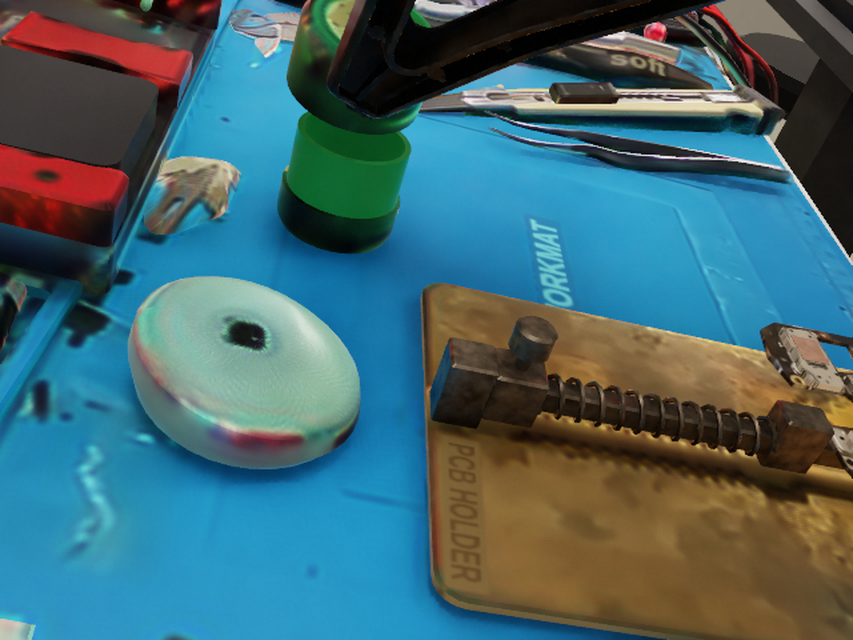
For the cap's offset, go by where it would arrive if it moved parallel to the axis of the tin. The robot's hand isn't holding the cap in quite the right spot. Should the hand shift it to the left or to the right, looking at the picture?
It should shift it to the right.
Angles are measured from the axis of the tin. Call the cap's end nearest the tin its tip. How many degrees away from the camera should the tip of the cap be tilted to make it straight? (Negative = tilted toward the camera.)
-11°
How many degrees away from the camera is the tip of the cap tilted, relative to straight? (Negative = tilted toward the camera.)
11°
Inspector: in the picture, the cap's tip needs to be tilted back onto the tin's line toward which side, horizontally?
Right
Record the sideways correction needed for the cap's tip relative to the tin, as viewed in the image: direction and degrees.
Right, 3°
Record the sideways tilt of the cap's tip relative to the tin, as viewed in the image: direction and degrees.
Left, 3°
